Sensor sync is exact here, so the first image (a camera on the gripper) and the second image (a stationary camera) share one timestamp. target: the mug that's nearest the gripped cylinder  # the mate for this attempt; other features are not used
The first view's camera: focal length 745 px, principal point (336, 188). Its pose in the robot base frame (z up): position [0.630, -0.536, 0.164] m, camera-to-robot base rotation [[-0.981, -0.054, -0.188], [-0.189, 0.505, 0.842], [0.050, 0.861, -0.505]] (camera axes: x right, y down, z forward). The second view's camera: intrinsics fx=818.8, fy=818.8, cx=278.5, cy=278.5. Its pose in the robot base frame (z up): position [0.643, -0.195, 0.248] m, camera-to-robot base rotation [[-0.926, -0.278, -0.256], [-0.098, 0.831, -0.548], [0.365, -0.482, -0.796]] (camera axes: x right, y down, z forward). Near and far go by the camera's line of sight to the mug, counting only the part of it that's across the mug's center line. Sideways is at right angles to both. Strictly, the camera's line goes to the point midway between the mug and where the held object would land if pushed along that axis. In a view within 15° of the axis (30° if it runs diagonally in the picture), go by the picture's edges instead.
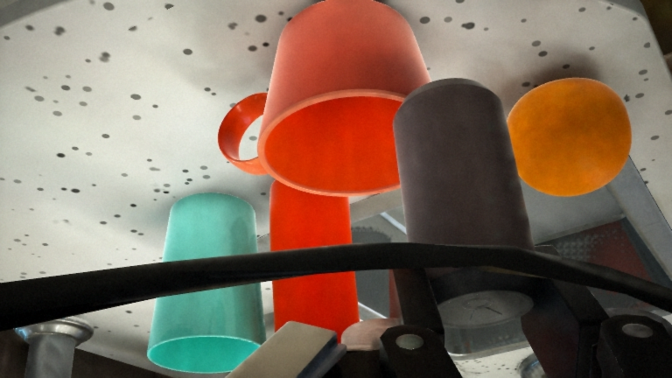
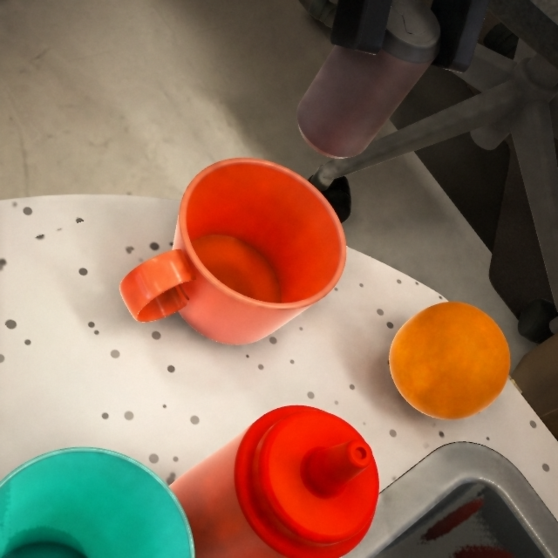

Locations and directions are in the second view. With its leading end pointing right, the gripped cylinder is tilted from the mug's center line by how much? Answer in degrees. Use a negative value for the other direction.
-1
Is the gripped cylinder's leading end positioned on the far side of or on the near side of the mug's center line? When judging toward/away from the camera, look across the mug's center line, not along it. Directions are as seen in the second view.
Far side
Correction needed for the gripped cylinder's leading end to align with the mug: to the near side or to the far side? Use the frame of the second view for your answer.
Near side
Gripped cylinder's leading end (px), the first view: (445, 106)
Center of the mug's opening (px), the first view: (354, 150)
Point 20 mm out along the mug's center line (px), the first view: (358, 208)
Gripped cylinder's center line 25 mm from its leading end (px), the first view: (460, 192)
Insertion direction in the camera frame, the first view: [-0.05, -0.86, 0.51]
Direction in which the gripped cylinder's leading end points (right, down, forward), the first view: [-0.07, -0.86, 0.50]
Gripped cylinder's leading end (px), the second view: (328, 131)
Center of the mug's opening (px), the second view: (265, 230)
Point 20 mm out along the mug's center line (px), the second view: (288, 196)
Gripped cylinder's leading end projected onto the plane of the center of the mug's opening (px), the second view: (314, 152)
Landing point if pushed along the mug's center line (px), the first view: (439, 68)
